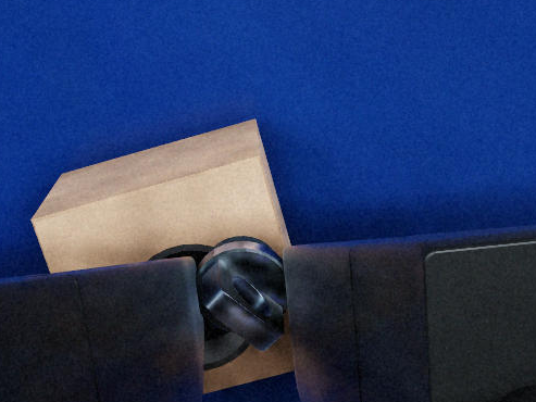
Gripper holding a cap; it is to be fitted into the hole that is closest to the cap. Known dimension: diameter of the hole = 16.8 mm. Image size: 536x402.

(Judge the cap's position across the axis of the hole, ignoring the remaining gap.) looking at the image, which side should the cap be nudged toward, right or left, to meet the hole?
left

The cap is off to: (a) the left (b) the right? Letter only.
b

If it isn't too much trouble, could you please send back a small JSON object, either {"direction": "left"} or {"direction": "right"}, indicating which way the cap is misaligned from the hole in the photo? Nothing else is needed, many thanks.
{"direction": "right"}

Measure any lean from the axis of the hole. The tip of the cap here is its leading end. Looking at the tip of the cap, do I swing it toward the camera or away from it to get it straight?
Away

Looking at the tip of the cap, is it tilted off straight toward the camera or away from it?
Toward

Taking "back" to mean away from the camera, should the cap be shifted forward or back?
back

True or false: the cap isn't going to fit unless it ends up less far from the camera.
False

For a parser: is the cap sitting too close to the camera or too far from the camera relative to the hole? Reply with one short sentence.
It is too close to the camera.
